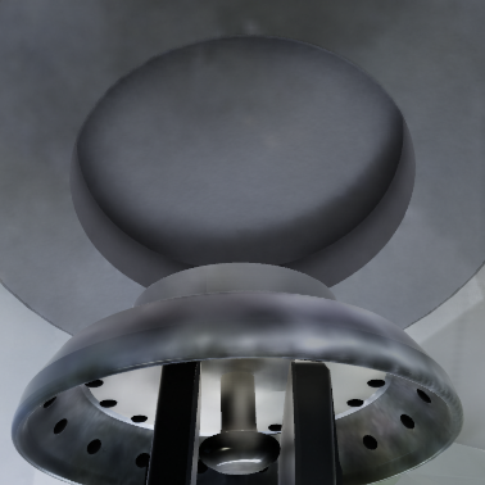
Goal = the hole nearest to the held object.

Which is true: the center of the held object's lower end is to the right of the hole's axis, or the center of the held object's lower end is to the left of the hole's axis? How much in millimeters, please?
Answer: left, 3.3 mm
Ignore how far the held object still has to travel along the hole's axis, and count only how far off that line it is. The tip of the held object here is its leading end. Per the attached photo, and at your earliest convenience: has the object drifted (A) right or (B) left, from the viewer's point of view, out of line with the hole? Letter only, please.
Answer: B
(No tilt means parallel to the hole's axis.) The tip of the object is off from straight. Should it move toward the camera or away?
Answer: away
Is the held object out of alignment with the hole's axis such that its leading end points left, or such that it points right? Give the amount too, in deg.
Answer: right, 1.2°
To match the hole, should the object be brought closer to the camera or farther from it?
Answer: Closer
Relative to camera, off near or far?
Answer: Far
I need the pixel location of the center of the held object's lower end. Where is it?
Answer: (235,313)
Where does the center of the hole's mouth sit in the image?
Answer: (244,191)
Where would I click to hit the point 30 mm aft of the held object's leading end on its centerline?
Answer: (240,465)
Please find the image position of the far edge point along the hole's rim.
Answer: (250,308)
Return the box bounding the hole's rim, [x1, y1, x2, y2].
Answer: [69, 35, 415, 308]
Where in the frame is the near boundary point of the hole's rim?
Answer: (236,34)
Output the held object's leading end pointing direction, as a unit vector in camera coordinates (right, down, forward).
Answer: [-0.04, -0.85, 0.52]
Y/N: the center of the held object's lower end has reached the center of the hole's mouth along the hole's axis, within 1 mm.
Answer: no
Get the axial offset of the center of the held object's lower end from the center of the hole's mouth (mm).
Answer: 27.5 mm
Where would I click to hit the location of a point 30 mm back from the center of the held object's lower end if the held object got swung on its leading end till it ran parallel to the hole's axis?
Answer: (241,444)
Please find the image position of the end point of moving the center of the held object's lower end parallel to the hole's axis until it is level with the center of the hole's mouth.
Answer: (230,221)
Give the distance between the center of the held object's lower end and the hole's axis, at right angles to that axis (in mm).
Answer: 8.9 mm
